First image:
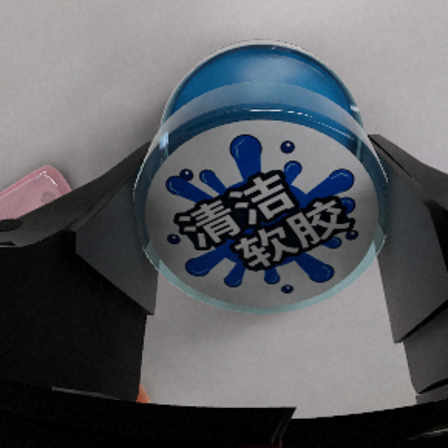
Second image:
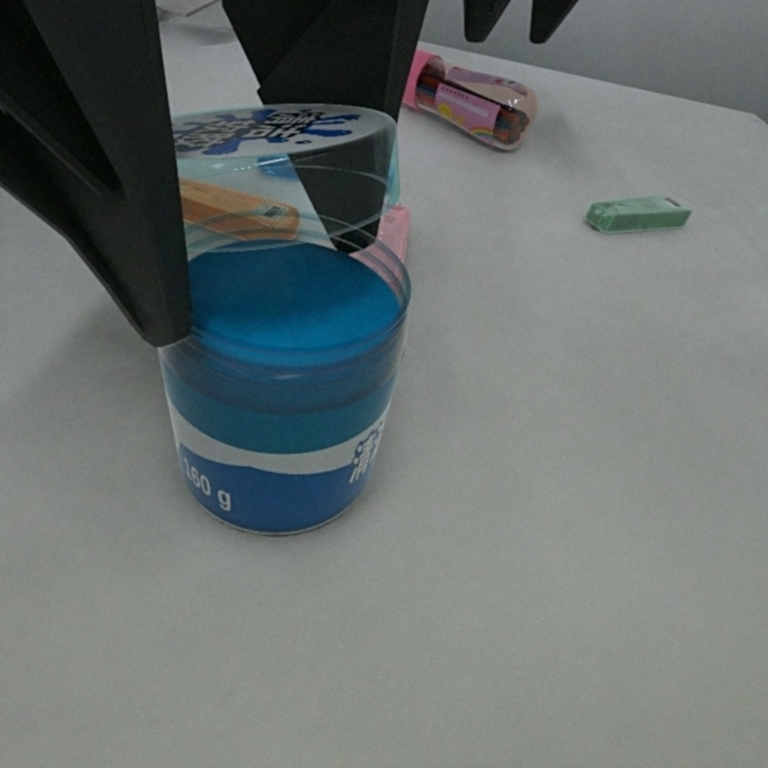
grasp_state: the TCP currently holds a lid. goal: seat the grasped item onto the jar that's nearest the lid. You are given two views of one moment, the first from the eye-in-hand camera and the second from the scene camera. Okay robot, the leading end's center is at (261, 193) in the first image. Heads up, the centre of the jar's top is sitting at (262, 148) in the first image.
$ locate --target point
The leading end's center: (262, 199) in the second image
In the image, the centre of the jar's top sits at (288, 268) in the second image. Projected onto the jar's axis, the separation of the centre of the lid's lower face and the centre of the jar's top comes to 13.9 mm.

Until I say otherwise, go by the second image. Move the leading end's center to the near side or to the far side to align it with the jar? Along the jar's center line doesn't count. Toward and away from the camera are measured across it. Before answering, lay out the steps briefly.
The second image: leading end at (262, 199), jar at (288, 268)
The first image: leading end at (261, 193), jar at (262, 148)
Let g be the gap along the axis, d the offset away from the second image's camera, and s the offset to the right in the second image
s ≈ -6.7 mm
In the second image it looks 15.5 mm out along the axis: 0.84 g + 0.54 d + 0.02 s = 15.5
In the first image it looks -0.4 mm across the axis (right is positive): -0.71 d - 0.7 s = -0.4
Solving: g = 14.0 mm, d = 7.2 mm
=> Near side
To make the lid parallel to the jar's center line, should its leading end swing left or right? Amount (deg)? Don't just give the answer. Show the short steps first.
Leading end at (262, 199)
10 mm back along its center line: (254, 155)
If it were straight, that would be at (262, 157)
The difference has a component of 8.2 px left
At about 4.56 px/mm, that's 8.2 / 4.56 = 1.8 mm
Its rear end leans asin(1.8 / 10) = 10° that way, so its leading end points right
=> 10° left
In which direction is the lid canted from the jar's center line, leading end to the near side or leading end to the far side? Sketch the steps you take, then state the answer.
Leading end at (262, 199)
10 mm back along its center line: (254, 155)
If it were straight, that would be at (262, 157)
The difference has a component of 3.1 px to the far side
At about 1.8 px/mm, that's 3.1 / 1.8 = 1.7 mm
Its rear end leans asin(1.7 / 10) = 10° that way, so its leading end points to the near side
=> Near side
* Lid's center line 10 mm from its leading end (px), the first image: (262, 213)
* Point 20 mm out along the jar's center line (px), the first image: (262, 164)
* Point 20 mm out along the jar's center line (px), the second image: (292, 191)
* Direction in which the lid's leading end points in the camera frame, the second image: [0.04, 0.81, 0.58]
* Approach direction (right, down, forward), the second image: [-0.16, 0.71, 0.69]
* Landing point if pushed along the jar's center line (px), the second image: (262, 251)
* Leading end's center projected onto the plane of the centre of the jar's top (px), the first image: (261, 179)
